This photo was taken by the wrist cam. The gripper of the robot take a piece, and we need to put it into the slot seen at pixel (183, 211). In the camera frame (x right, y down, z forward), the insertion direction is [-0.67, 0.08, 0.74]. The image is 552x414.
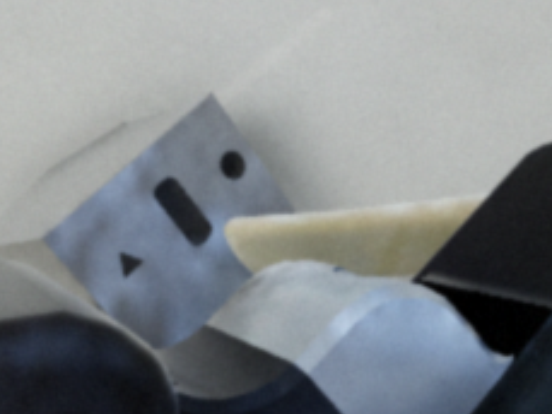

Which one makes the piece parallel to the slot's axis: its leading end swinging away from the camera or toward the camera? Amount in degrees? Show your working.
If it were straight, the piece would be seen about 33° from end-on
It's seen about 33° from end-on
Its rear end leans 33 - 33 = 0°
Answer: 0 degrees

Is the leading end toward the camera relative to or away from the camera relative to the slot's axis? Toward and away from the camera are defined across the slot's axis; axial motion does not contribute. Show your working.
Leading end at [240, 250], slot at [183, 211]
Gap along the axis ≈ 25.7 mm
Pushed straight in, it lands at [164, 257]
Its miss has a component of 25.7 px toward the camera
Scale that way ≈ 4.75 px/mm
Offset = 25.7 / 4.75 = 5.4 mm
Answer: toward

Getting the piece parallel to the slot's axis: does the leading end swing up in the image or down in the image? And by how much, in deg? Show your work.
Leading end at [240, 250]
30 mm back along its center line: [360, 245]
If it were straight, that would be at [362, 239]
The difference has a component of 5.6 px down in the image
At about 7.36 px/mm, that's 5.6 / 7.36 = 0.8 mm
Its rear end leans asin(0.8 / 30) = 2° that way, so its leading end points up in the image
Answer: down, 2 degrees

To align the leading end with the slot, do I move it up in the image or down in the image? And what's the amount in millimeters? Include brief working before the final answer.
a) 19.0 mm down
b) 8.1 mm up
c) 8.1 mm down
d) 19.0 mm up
Leading end at [240, 250], slot at [183, 211]
Gap along the axis ≈ 25.7 mm
Pushed straight in, it lands at [164, 257]
Its miss has a component of 42.8 px down in the image
Scale that way ≈ 5.28 px/mm
Offset = 42.8 / 5.28 = 8.1 mm
Answer: b

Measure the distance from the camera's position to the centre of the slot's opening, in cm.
15.8 cm

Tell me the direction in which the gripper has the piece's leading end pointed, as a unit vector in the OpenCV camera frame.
[-0.66, 0.05, 0.75]
